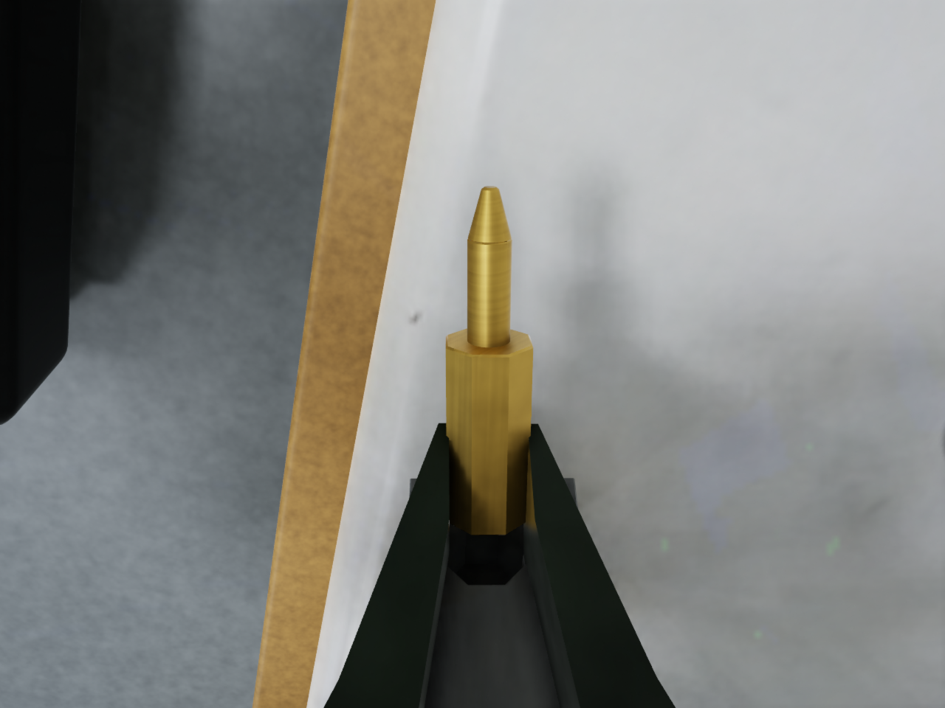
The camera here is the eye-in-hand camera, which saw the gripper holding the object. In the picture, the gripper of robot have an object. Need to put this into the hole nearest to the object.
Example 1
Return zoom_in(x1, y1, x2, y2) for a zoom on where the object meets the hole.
zoom_in(250, 220, 710, 680)
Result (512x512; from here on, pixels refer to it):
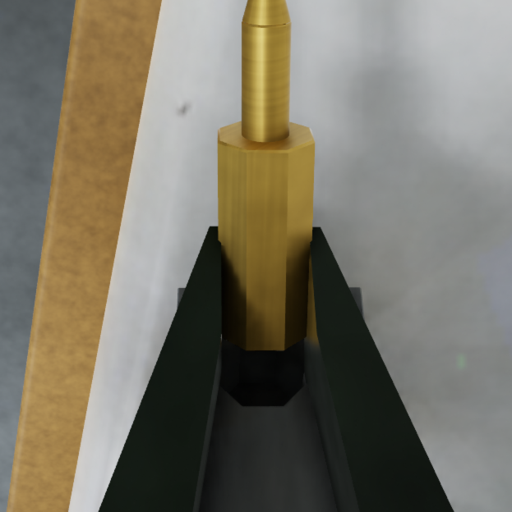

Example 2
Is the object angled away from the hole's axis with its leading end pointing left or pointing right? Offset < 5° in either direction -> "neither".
neither

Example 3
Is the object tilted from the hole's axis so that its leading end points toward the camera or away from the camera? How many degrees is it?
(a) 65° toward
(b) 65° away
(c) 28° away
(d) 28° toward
d

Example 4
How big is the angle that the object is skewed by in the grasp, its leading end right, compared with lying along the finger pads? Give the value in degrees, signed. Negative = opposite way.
0

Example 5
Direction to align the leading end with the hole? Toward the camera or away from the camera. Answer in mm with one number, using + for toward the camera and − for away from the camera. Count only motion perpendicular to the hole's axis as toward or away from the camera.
3
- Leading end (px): x=263, y=327
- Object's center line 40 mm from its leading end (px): x=266, y=40
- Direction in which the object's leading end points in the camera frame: [0.00, 0.94, 0.35]
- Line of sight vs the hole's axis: 28°
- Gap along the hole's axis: 4 mm
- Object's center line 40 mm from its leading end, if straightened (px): x=277, y=128
